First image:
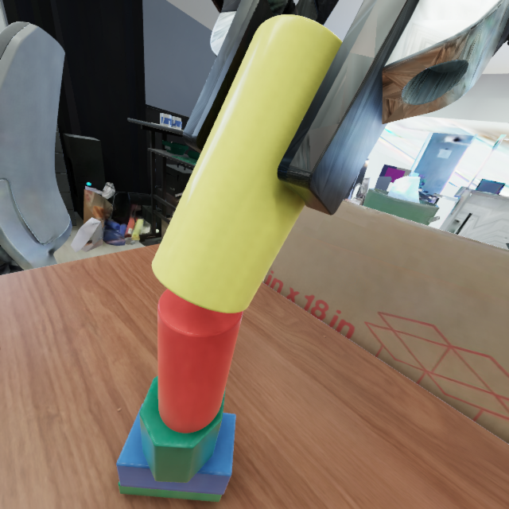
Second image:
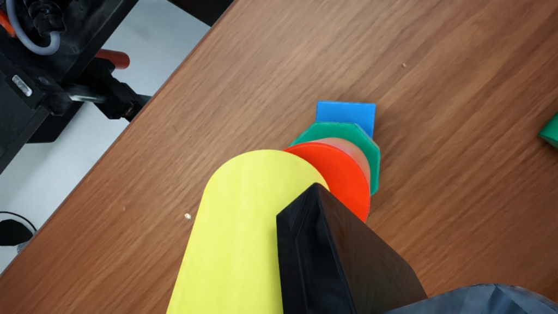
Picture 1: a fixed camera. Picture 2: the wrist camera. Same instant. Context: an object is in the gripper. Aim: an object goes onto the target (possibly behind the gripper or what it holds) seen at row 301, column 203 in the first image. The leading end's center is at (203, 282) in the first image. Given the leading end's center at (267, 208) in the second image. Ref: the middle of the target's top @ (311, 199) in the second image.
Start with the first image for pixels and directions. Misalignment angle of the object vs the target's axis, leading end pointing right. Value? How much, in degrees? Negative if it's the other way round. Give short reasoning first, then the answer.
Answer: Leading end at (203, 282)
50 mm back along its center line: (288, 118)
If it were straight, that would be at (227, 66)
The difference has a component of 74.7 px right
At about 4.49 px/mm, that's 74.7 / 4.49 = 16.6 mm
Its back end leans asin(16.6 / 50) = 19° that way, so its leading end points left
So: -19
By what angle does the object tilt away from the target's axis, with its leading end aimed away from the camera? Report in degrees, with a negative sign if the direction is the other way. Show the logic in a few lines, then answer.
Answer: If it were straight, the object would be seen about 54° from end-on
It's seen about 68° from end-on
Its back end leans 68 - 54 = 14° farther from the camera, so its leading end points closer to the camera
So: -14
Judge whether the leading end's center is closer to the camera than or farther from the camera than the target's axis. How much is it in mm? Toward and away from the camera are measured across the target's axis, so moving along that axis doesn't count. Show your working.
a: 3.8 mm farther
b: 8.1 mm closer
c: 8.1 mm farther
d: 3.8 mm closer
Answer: The first image: leading end at (203, 282), target at (203, 301)
The second image: leading end at (267, 208), target at (311, 199)
Let g be the gap along the axis, d the offset away from the first image's camera, and s the offset to the right in the first image
s ≈ -0.6 mm
In the first image it looks 5.4 mm out along the axis: 0.75 g + 0.66 d = 5.4
In the second image it looks 8.1 mm out along the axis: 0.22 g - 0.66 d + 0.72 s = 8.1
Solving: g = 14.4 mm, d = -8.1 mm
So: b
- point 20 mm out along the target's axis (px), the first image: (208, 252)
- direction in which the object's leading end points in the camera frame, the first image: [-0.48, 0.87, 0.15]
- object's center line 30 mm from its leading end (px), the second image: (268, 300)
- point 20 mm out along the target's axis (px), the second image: (298, 215)
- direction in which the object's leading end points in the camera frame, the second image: [-0.04, -0.38, 0.93]
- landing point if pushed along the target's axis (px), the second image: (280, 198)
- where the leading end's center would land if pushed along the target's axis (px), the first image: (199, 318)
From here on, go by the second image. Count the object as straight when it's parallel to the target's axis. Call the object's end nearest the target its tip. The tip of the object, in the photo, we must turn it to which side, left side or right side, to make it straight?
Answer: right
